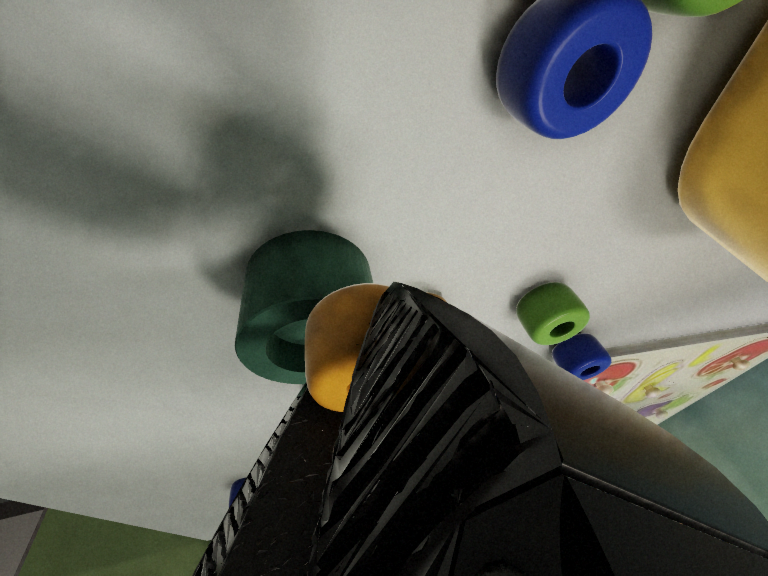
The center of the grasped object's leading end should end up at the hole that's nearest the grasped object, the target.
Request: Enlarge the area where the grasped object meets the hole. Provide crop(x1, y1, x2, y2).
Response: crop(150, 80, 560, 490)
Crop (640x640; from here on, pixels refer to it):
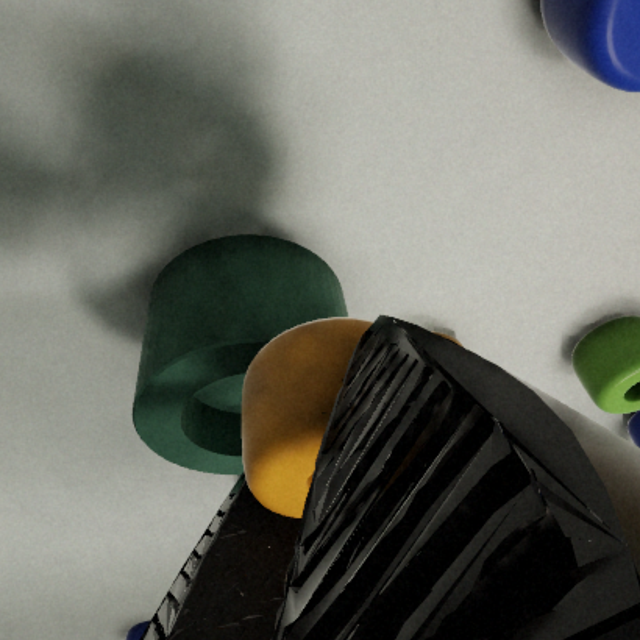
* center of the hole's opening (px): (256, 418)
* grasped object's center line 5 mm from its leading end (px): (335, 396)
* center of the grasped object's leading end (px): (330, 370)
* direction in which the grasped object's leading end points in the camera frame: [-0.18, -0.72, 0.67]
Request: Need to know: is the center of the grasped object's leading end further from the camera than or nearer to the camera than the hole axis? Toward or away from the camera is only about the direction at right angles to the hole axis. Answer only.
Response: nearer
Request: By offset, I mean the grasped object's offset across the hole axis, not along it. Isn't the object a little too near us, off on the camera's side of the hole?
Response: Yes
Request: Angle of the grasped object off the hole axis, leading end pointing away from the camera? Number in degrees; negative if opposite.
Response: -1
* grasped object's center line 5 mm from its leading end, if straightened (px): (335, 395)
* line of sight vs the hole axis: 56 degrees
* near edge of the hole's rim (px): (247, 372)
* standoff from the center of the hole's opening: 9 mm
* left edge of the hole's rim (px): (181, 428)
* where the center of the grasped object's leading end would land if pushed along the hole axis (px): (323, 331)
